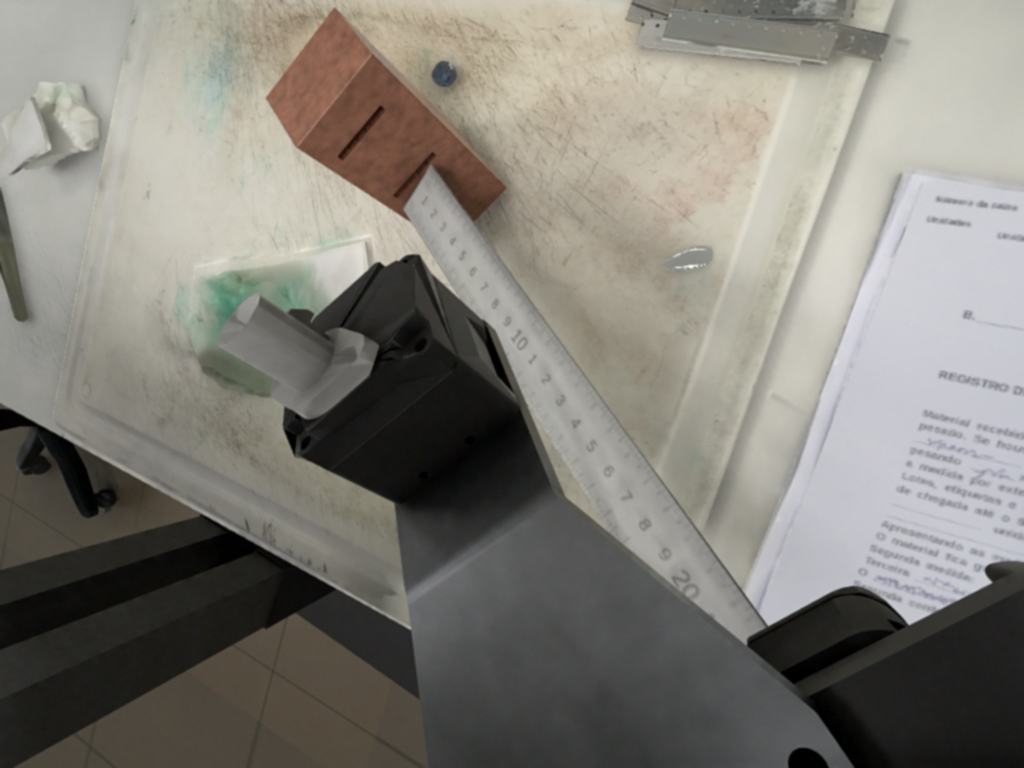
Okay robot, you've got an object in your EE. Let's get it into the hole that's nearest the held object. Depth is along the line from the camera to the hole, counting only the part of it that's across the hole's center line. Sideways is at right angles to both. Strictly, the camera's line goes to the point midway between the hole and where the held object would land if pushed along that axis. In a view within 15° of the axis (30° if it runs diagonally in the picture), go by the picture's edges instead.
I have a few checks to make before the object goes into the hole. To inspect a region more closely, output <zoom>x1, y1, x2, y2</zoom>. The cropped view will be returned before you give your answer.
<zoom>350, 100, 590, 340</zoom>
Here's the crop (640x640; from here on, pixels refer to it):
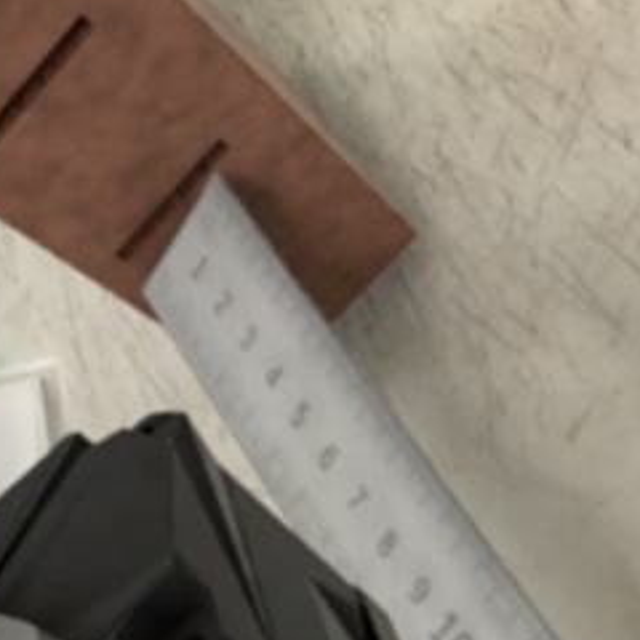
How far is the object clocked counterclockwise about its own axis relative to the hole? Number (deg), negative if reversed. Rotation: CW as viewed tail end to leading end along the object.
12.3
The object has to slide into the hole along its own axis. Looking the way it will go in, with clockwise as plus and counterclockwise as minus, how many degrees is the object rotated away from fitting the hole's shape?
-12.3°
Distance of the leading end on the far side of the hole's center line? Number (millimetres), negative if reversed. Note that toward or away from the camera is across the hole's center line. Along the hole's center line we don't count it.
0.2
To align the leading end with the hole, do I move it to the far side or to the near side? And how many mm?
near side, 0.2 mm
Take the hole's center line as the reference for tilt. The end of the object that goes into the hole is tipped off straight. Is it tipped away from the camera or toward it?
away
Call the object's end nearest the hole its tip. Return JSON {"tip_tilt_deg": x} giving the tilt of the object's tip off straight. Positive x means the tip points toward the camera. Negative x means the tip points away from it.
{"tip_tilt_deg": -4.8}
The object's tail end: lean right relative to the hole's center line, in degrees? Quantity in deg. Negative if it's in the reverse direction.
-1.3
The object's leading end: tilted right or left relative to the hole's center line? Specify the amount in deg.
right, 1.3°
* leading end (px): (179, 233)
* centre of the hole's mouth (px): (172, 201)
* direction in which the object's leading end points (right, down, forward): [-0.47, -0.75, 0.47]
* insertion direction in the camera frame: [-0.52, -0.76, 0.40]
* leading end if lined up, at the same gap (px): (189, 224)
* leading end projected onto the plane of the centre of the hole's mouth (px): (162, 210)
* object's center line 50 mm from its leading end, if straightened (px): (319, 424)
